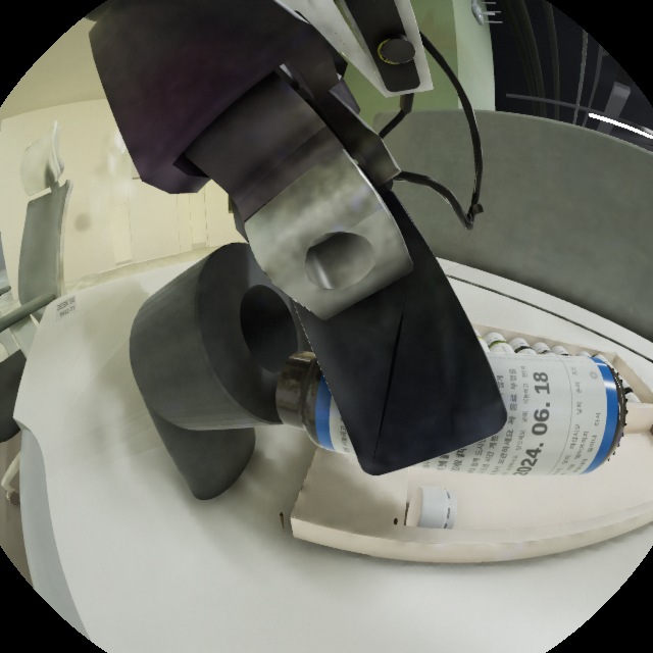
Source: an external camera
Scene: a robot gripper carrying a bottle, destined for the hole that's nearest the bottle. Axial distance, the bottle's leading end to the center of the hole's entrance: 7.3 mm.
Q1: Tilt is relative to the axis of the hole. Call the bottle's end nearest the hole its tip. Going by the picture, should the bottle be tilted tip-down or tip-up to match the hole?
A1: tip-down
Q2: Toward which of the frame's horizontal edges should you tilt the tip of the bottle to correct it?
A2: Toward the bottom edge
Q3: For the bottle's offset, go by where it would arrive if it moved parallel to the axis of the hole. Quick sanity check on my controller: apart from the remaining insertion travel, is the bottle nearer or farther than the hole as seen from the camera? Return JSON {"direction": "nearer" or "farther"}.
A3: {"direction": "nearer"}
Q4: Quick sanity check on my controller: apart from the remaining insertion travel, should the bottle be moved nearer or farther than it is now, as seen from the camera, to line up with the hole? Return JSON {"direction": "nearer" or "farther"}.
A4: {"direction": "farther"}
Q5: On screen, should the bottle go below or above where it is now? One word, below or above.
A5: above
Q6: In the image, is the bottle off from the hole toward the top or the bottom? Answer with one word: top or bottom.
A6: bottom
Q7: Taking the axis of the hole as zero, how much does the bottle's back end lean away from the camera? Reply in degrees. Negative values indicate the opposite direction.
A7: -2
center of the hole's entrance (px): (272, 328)
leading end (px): (298, 389)
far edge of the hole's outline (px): (295, 326)
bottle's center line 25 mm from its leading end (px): (404, 405)
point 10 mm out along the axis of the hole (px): (302, 317)
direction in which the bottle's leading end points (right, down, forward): [-0.90, -0.05, 0.43]
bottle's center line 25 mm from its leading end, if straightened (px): (402, 366)
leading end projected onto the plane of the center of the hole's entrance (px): (274, 393)
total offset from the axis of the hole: 18.0 mm
